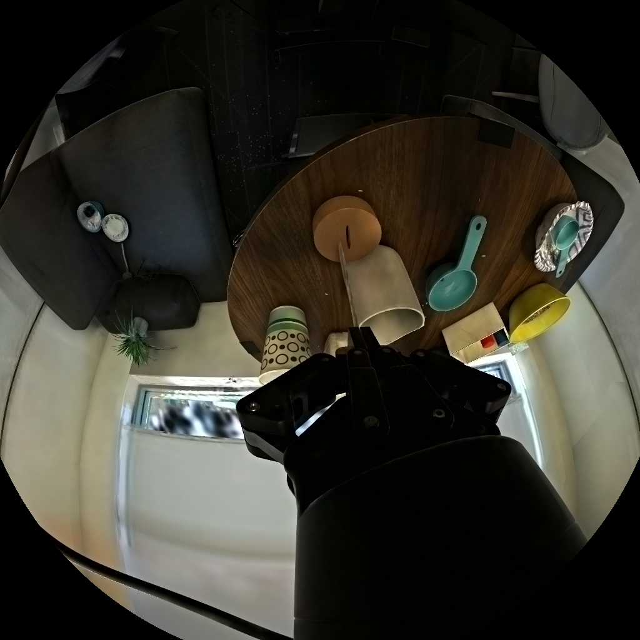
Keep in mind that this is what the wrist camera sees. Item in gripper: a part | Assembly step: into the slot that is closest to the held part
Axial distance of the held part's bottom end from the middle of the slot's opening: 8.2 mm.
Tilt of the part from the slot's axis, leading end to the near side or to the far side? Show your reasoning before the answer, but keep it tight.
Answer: If it were straight, the part would be seen about 41° from end-on
It's seen about 31° from end-on
Its tail end leans 41 - 31 = 10° to the near side, so its leading end points to the far side
Final answer: Far side

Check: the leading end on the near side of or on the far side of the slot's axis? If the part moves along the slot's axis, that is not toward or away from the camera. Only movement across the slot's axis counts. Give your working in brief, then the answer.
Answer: Leading end at (340, 253), slot at (348, 237)
Gap along the axis ≈ 8.2 mm
Pushed straight in, it lands at (339, 249)
Its miss has a component of 9.2 px to the far side
Scale that way ≈ 0.72 px/mm
Offset = 9.2 / 0.72 = 12.8 mm
Final answer: Far side

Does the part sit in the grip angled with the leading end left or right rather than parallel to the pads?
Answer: Left

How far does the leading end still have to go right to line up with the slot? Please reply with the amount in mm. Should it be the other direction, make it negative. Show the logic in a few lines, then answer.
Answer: Leading end at (340, 253), slot at (348, 237)
Gap along the axis ≈ 8.2 mm
Pushed straight in, it lands at (339, 249)
Its miss has a component of 10.9 px left
Scale that way ≈ 0.94 px/mm
Offset = 10.9 / 0.94 = 11.6 mm
Final answer: 11.6
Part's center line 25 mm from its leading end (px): (343, 266)
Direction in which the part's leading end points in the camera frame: [-0.05, -0.72, 0.69]
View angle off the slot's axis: 38°
